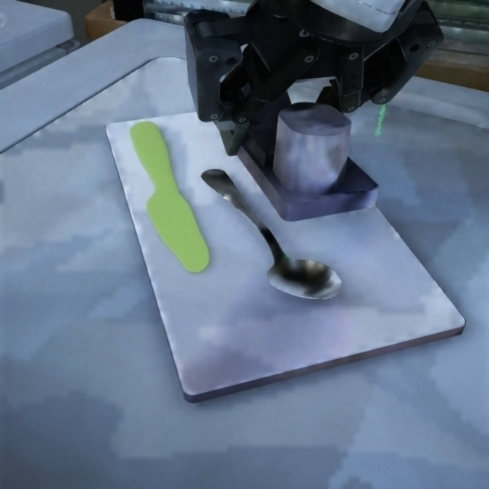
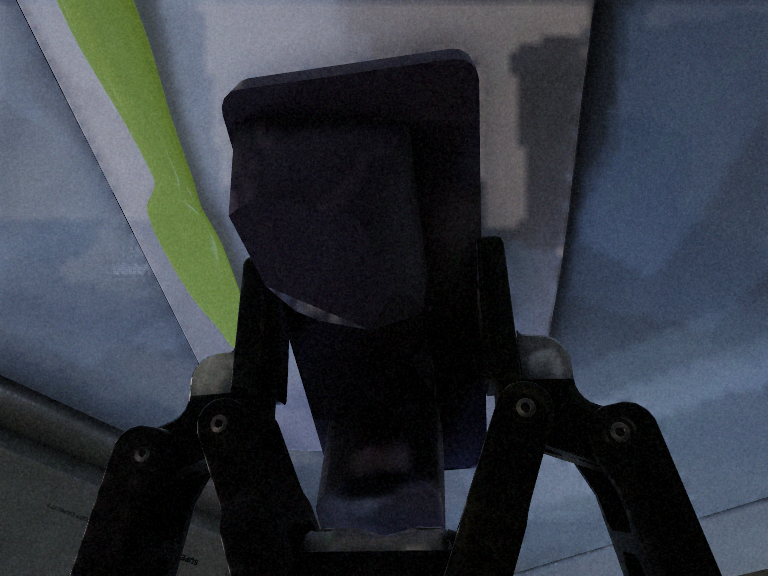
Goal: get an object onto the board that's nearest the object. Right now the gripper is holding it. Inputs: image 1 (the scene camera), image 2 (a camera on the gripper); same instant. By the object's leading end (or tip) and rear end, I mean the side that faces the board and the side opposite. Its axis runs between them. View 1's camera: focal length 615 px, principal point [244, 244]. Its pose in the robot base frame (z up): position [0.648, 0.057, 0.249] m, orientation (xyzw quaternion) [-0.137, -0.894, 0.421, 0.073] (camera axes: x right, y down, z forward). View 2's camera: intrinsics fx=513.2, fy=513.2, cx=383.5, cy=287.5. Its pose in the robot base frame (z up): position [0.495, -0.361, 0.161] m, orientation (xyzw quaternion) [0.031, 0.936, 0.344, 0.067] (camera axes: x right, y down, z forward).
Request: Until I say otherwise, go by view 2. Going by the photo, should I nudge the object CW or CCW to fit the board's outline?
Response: Nudge it 2° CW.
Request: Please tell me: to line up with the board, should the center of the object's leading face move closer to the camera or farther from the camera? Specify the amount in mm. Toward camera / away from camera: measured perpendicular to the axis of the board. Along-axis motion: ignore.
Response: farther, 4.9 mm
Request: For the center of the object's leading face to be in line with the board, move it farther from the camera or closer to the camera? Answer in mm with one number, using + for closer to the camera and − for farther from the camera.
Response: -4.9
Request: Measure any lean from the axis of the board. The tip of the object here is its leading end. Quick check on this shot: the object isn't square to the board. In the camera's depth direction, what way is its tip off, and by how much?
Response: Away from the camera, 5°
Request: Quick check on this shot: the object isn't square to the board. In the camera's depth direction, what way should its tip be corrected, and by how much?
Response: Toward the camera, 5°
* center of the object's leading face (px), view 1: [283, 157]
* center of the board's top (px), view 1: [252, 203]
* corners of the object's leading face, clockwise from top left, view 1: [206, 116], [283, 109], [381, 208], [284, 222]
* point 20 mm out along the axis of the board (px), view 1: [253, 177]
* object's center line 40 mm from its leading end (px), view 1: [290, 96]
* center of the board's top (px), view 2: [339, 244]
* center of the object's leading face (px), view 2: [384, 307]
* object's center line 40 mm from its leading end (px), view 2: [378, 408]
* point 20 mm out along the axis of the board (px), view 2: [329, 280]
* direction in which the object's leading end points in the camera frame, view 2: [0.04, -0.60, 0.80]
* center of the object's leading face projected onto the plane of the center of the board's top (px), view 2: [393, 245]
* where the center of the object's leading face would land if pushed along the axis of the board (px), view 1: [281, 199]
